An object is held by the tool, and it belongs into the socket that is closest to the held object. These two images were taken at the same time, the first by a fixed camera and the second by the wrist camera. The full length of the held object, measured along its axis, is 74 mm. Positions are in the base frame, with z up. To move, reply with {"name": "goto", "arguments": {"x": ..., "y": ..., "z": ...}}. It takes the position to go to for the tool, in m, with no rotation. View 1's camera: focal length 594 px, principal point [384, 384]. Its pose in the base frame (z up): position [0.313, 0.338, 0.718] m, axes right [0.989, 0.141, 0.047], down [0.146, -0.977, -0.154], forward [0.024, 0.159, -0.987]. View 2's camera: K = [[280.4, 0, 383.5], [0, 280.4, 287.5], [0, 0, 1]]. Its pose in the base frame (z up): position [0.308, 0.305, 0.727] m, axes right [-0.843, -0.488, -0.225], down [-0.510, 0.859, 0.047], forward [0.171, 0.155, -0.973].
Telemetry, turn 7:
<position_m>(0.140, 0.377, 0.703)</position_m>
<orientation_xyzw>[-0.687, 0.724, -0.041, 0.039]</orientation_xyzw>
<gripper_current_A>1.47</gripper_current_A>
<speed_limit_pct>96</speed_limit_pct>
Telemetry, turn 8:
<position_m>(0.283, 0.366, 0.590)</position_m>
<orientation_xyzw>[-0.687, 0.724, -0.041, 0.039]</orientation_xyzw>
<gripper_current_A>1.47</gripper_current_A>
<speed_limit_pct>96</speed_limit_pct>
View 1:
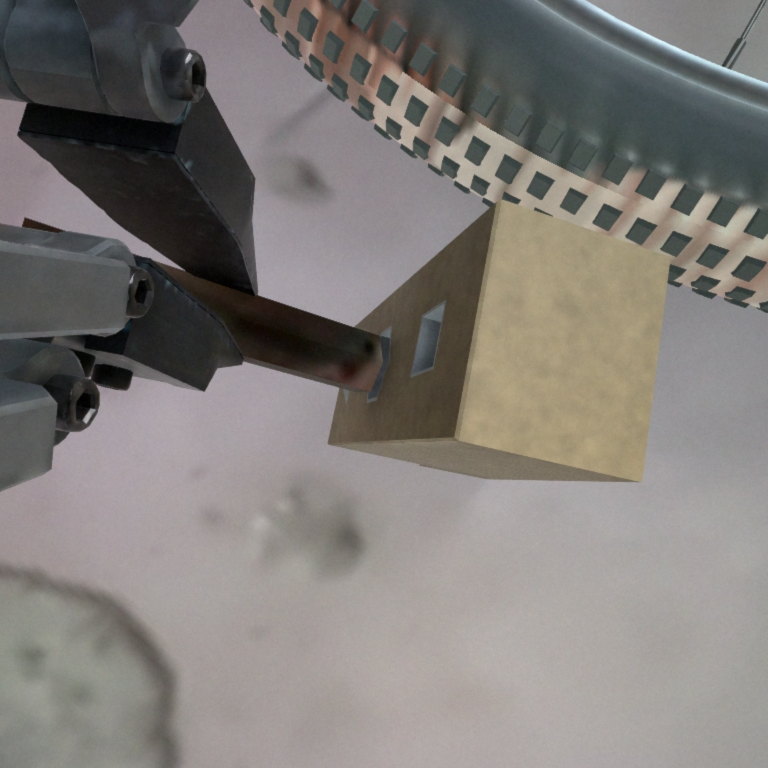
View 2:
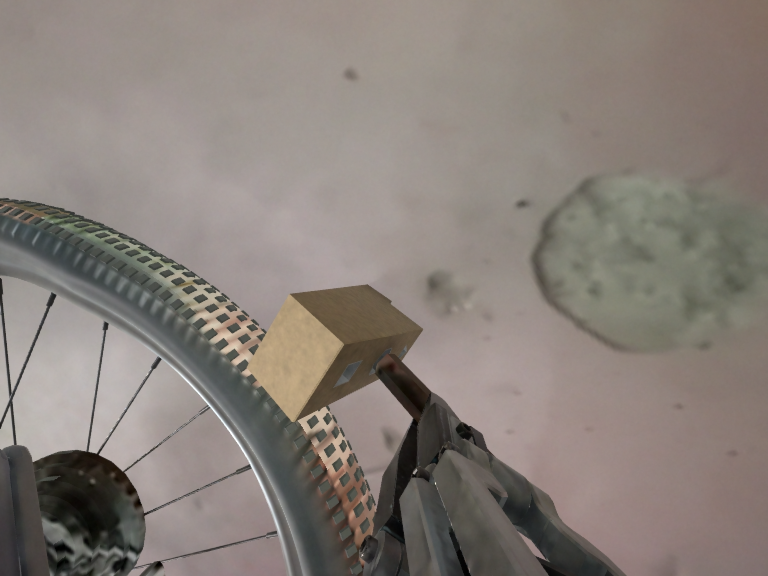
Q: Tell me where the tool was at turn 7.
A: (0.140, 0.377, 0.703)
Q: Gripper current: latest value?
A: 1.47 A
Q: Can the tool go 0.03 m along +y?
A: {"name": "goto", "arguments": {"x": 0.283, "y": 0.396, "z": 0.590}}
